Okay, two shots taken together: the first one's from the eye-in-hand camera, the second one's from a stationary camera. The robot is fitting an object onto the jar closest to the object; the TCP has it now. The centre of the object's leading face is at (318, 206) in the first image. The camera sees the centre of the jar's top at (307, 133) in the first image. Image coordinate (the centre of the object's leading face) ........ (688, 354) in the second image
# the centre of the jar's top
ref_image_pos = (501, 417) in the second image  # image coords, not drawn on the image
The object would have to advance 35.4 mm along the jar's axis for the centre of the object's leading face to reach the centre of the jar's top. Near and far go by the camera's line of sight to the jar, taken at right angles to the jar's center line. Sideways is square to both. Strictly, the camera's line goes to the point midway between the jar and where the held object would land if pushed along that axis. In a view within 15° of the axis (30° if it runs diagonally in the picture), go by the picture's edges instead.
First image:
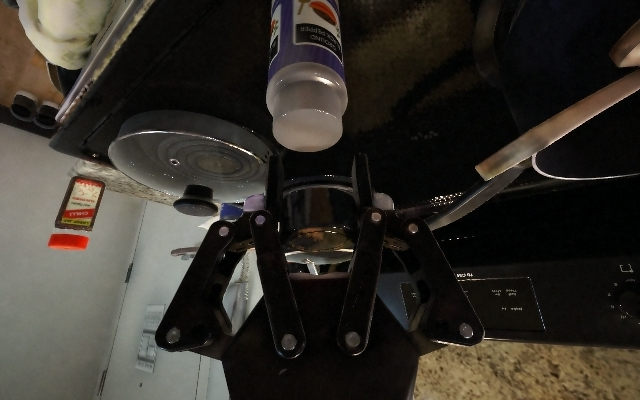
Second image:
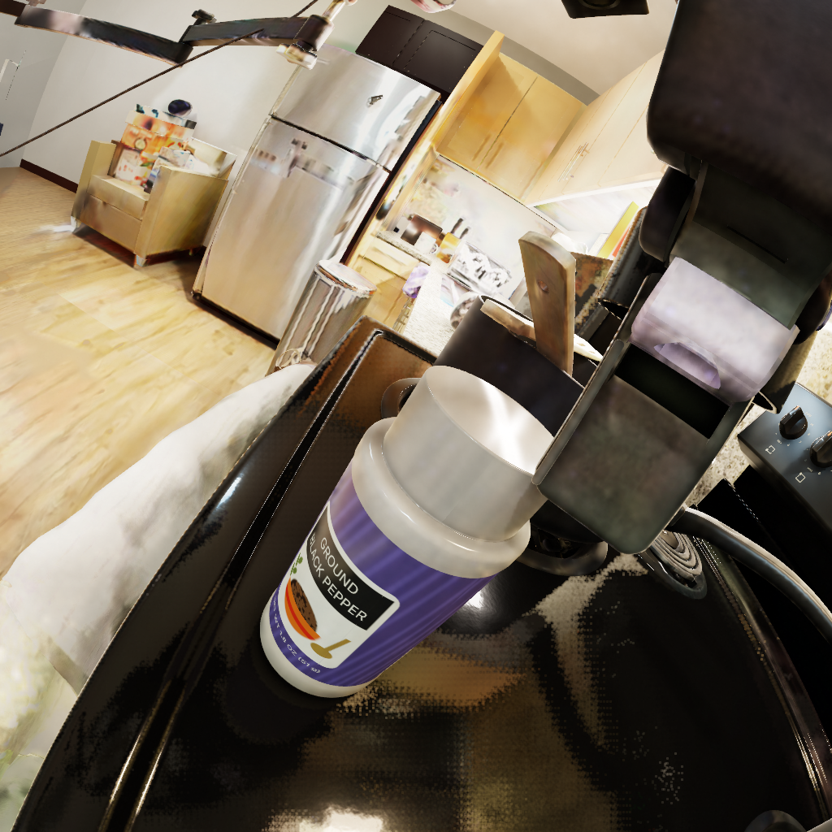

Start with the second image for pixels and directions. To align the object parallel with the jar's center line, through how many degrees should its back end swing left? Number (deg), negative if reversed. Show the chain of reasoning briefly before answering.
Leading end at (688, 354)
10 mm back along its center line: (709, 311)
If it were straight, that would be at (714, 315)
The difference has a component of 6.4 px left
At about 4.86 px/mm, that's 6.4 / 4.86 = 1.3 mm
Its back end leans asin(1.3 / 10) = 7° that way, so its leading end points right
Answer: -7

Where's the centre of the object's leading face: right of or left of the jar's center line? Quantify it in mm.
Right, 23.4 mm

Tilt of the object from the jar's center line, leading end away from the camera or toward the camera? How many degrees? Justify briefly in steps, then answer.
If it were straight, the object would be seen about 95° from end-on
It's seen about 95° from end-on
Its back end leans 95 - 95 = 0°
Answer: 0°
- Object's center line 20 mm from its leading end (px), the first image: (319, 239)
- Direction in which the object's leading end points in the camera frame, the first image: [-0.04, -0.88, 0.48]
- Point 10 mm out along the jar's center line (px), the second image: (527, 381)
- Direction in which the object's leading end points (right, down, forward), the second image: [-0.41, 0.84, 0.35]
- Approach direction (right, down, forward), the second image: [-0.50, 0.76, 0.41]
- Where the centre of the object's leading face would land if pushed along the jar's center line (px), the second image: (584, 483)
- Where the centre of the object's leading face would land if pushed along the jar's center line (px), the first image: (316, 155)

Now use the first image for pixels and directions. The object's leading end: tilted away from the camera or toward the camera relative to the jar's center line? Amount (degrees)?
Away, 8°

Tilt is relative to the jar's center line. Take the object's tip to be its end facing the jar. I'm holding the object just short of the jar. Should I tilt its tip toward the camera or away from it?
Toward the camera.

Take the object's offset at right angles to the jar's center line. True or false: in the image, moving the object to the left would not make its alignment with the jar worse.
True

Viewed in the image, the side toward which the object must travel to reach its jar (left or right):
Left
